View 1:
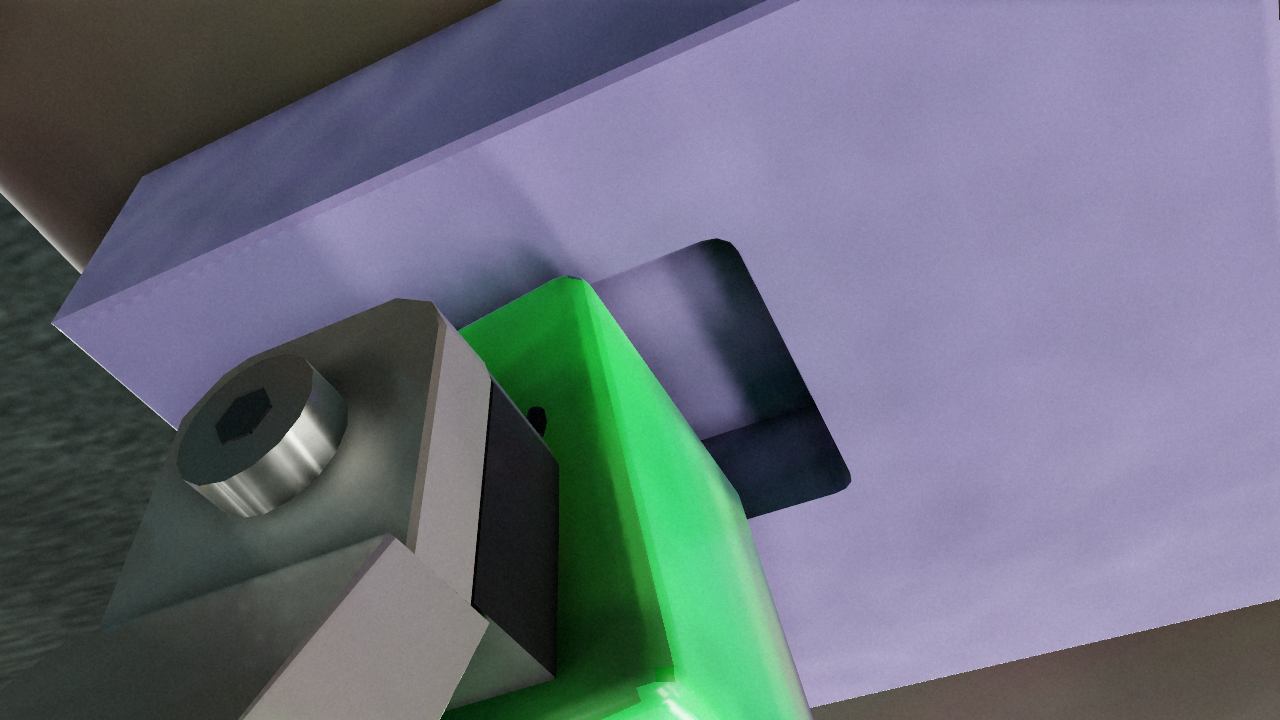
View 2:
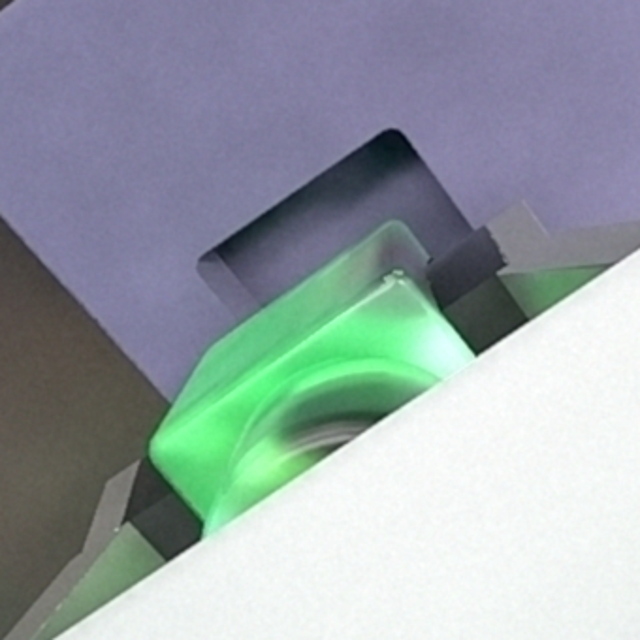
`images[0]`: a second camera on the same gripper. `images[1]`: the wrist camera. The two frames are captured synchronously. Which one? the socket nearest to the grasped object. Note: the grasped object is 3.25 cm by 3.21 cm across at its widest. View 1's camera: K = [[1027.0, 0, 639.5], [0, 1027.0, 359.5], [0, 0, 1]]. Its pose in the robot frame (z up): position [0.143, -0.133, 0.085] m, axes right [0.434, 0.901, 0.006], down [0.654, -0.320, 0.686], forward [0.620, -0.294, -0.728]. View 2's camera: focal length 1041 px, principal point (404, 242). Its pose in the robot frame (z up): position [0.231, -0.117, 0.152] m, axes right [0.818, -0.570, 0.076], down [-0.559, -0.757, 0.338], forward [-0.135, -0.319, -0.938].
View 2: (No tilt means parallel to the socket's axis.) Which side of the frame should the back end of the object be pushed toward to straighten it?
Right

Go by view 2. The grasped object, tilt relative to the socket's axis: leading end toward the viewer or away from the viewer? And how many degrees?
10° away

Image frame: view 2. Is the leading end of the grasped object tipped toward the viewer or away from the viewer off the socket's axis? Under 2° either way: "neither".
Away

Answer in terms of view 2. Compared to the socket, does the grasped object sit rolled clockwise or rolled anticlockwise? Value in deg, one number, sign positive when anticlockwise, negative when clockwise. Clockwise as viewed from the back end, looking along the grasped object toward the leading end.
1

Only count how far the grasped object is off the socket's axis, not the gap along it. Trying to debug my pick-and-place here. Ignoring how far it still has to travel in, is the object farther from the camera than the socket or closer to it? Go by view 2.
Farther
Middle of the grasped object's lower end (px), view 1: (503, 474)
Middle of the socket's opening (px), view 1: (625, 432)
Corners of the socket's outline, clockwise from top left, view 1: (362, 371), (727, 231), (860, 486), (552, 576)
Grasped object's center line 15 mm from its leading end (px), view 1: (520, 622)
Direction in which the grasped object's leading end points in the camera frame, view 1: [-0.18, -0.65, 0.74]
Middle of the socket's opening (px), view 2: (365, 288)
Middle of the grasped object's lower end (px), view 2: (371, 377)
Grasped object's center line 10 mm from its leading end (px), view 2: (370, 402)
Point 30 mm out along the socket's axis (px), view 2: (376, 393)
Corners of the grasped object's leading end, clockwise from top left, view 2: (201, 353), (395, 210), (539, 401), (348, 535)
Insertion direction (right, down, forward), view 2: [-0.08, -0.34, 0.94]
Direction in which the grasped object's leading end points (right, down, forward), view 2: [-0.02, -0.18, 0.98]
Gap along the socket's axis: 5.9 mm
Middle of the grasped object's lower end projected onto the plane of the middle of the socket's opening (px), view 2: (369, 357)
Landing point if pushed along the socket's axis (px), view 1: (509, 423)

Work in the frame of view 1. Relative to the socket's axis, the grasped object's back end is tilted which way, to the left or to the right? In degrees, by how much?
10° right

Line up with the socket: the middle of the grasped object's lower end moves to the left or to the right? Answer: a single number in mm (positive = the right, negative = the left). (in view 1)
10.4

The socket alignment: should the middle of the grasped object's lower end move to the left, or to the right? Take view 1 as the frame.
Right
